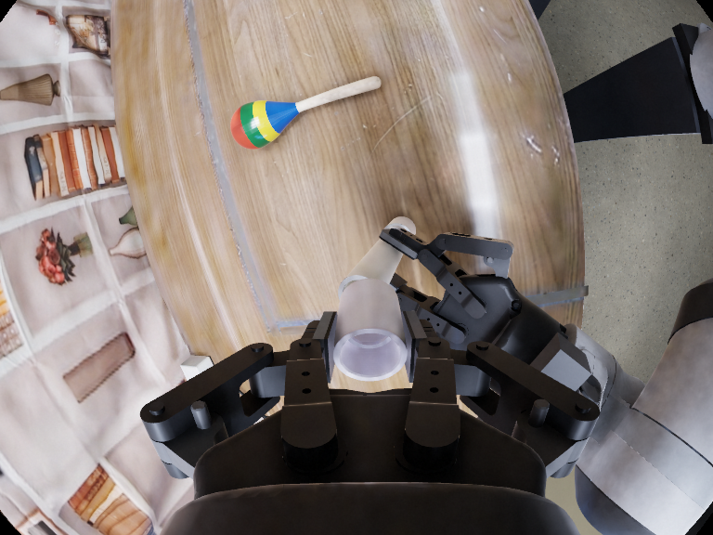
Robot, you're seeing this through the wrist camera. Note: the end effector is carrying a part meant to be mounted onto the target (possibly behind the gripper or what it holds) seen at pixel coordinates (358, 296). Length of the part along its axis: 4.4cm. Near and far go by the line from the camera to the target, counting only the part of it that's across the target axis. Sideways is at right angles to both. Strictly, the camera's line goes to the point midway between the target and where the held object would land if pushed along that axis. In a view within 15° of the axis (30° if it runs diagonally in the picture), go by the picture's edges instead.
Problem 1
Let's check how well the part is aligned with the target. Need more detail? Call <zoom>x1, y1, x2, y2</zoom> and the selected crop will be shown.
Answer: <zoom>300, 240, 450, 390</zoom>
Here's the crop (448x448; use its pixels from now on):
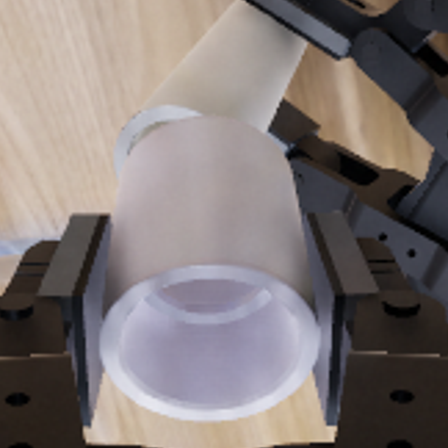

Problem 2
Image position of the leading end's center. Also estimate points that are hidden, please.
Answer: [206, 191]

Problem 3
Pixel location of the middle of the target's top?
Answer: [174, 168]

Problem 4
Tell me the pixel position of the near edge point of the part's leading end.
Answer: [248, 122]

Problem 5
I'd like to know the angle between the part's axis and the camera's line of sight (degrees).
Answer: 34

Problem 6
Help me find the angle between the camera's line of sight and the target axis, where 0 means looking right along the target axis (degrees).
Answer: 30

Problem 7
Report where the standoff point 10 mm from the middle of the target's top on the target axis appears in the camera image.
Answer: [160, 189]

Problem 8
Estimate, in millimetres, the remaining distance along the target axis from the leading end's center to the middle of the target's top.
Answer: 9.1 mm

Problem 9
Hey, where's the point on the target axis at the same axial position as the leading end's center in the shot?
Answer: [162, 187]

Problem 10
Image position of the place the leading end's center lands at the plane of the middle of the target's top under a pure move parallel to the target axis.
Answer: [217, 171]

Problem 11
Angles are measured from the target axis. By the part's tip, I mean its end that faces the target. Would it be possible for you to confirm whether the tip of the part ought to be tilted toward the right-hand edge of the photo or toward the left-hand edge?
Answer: It ought to be tilted toward the right-hand edge.

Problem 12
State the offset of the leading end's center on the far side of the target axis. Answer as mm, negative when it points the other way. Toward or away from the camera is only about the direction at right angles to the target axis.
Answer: -4.4

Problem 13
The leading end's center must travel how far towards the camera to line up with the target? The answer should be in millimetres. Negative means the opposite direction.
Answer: -4.4
